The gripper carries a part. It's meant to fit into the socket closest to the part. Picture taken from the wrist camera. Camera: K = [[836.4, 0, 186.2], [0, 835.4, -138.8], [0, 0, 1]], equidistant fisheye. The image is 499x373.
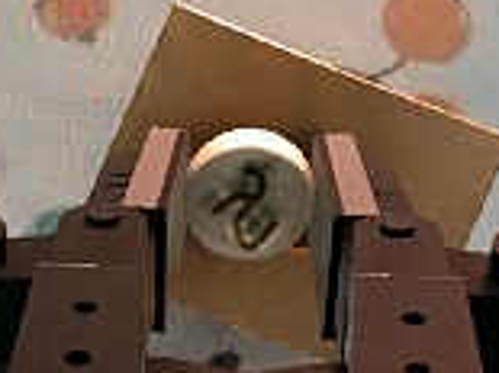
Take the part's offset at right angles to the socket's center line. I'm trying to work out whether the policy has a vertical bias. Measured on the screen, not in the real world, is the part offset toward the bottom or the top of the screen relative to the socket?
Top
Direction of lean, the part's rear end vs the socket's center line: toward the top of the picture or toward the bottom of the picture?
Down
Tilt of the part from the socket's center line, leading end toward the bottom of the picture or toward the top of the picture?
Up
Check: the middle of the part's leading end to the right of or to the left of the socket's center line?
Left
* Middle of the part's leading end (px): (249, 184)
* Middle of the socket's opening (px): (304, 192)
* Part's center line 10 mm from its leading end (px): (248, 205)
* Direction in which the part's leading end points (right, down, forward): [0.09, 0.00, 1.00]
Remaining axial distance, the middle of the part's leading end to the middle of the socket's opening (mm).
Unclear when looking along the axis: probably 6 to 25 mm. A look from the side would help.
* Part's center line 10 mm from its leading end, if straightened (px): (248, 194)
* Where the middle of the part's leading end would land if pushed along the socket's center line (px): (250, 172)
